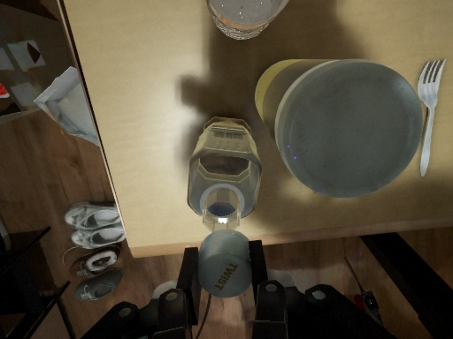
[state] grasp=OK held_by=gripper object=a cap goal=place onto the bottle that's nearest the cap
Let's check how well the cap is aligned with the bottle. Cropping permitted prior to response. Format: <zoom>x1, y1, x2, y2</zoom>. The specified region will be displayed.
<zoom>160, 180, 290, 310</zoom>
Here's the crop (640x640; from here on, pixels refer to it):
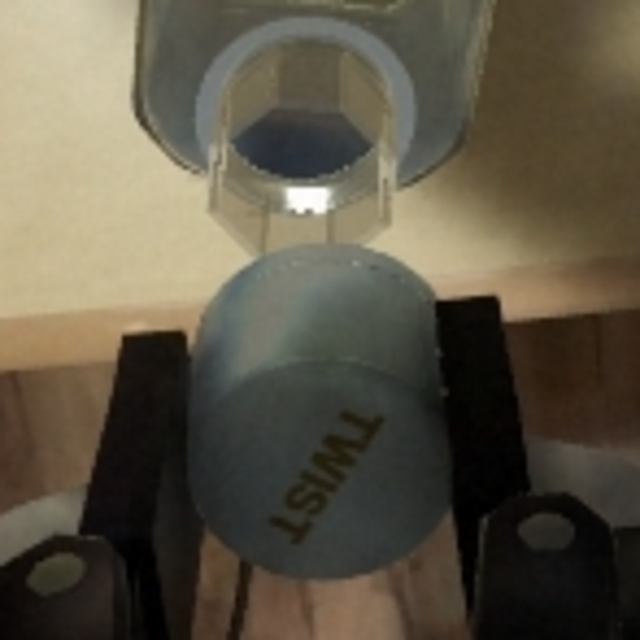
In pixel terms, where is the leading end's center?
[323, 358]
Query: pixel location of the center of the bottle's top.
[301, 186]
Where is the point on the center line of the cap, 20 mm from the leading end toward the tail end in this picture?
[321, 466]
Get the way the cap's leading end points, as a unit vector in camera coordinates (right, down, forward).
[0.01, -0.32, 0.95]
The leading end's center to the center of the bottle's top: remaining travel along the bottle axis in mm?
23 mm
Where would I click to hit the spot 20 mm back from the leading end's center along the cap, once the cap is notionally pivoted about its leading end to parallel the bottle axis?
[321, 468]
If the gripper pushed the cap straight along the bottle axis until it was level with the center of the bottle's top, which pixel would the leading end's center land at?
[326, 255]
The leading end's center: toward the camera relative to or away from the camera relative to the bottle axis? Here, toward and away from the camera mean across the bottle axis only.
Away
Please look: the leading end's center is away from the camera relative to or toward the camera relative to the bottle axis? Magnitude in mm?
Away, 10 mm
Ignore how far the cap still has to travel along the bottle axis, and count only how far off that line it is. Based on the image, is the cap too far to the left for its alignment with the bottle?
No
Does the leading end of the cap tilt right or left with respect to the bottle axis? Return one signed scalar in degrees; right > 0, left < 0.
0
